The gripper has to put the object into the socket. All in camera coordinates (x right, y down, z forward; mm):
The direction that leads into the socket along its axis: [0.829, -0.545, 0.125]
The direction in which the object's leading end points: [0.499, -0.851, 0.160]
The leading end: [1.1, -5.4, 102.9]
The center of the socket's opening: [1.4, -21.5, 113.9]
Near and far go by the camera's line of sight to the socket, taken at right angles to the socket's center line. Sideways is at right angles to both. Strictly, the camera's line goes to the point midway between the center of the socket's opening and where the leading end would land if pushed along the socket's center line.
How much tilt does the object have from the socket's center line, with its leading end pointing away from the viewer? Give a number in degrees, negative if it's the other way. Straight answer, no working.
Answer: +6
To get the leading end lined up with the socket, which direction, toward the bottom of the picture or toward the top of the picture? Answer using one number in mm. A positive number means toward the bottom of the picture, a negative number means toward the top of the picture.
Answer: -12.2
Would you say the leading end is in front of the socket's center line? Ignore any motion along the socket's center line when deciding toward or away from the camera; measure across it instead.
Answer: yes
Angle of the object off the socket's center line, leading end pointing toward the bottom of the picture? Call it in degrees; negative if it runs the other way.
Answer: -25
